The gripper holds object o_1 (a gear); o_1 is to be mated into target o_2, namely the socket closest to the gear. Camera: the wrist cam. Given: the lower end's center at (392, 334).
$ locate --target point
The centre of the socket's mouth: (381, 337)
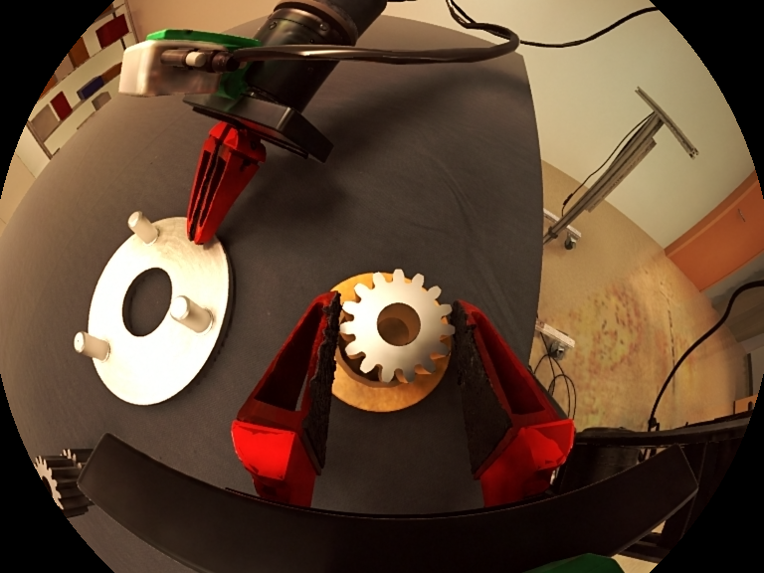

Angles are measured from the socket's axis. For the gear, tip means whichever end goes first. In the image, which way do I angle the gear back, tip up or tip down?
Tip down
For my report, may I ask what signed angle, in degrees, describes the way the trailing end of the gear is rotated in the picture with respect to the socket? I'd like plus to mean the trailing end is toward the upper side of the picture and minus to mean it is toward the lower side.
-5.7°
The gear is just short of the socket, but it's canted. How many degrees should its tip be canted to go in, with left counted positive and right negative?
+2.7°
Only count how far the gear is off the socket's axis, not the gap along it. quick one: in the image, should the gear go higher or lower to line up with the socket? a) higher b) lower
a
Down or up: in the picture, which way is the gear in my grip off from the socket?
down
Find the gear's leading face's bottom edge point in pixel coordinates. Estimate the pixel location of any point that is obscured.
(392, 382)
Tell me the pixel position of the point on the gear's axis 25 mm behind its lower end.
(398, 324)
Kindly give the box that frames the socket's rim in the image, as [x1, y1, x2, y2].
[337, 296, 424, 381]
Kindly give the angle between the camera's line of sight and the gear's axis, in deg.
9.8 degrees
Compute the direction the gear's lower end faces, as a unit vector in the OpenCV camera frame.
[-0.06, 0.31, 0.95]
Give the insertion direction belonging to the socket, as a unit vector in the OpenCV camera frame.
[-0.10, 0.41, 0.91]
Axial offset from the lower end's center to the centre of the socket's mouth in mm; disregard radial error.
Can't tell exactly from nearly end-on: roughly 9 to 23 mm. A look from the side would settle it.
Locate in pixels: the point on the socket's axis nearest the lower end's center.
(385, 330)
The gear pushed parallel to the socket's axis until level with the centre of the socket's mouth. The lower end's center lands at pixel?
(388, 341)
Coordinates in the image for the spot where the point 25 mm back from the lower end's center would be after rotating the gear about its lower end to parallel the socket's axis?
(401, 317)
